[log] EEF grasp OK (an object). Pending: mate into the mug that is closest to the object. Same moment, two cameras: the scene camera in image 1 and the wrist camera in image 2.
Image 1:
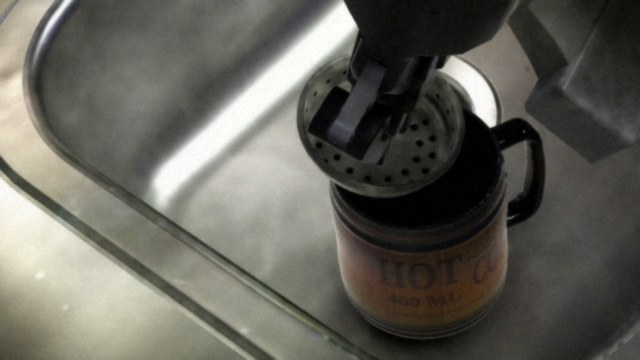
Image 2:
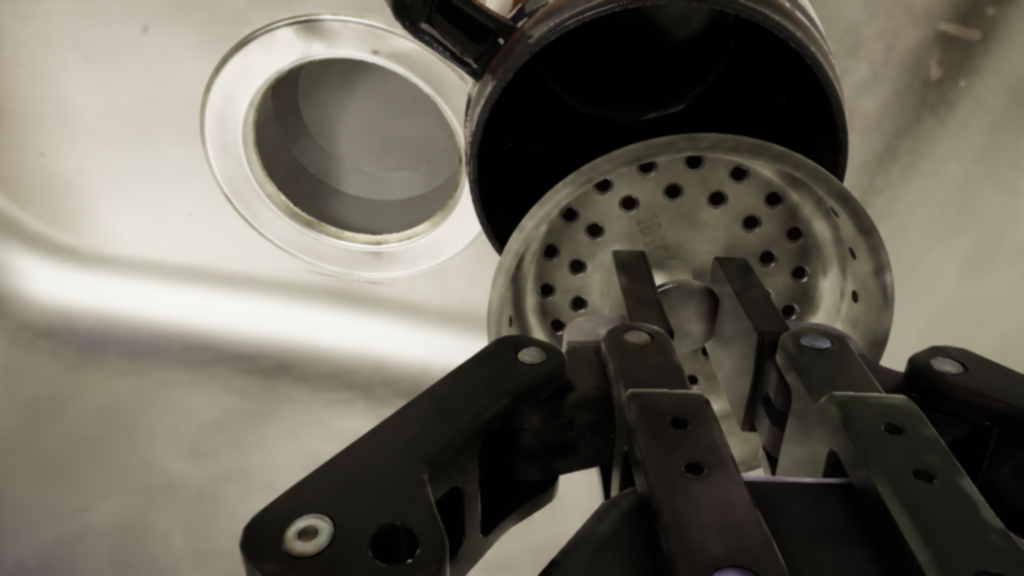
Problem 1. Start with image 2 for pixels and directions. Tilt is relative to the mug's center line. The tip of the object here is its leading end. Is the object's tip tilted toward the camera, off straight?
No.
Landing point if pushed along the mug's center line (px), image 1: (377, 155)
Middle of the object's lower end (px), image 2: (670, 280)
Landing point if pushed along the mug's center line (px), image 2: (666, 252)
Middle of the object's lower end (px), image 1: (375, 142)
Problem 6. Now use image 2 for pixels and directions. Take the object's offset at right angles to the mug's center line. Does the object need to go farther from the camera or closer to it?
Closer to the camera, by 20 mm.
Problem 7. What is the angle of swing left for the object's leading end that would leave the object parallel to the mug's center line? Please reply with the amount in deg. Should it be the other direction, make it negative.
-3
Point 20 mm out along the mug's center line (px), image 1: (414, 136)
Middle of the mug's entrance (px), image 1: (416, 161)
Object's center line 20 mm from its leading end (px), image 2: (683, 325)
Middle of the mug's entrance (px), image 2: (654, 184)
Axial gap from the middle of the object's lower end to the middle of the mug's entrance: 10 mm
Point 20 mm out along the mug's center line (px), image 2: (662, 238)
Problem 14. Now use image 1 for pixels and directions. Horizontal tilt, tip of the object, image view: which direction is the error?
Left
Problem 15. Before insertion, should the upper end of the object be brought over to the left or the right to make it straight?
left
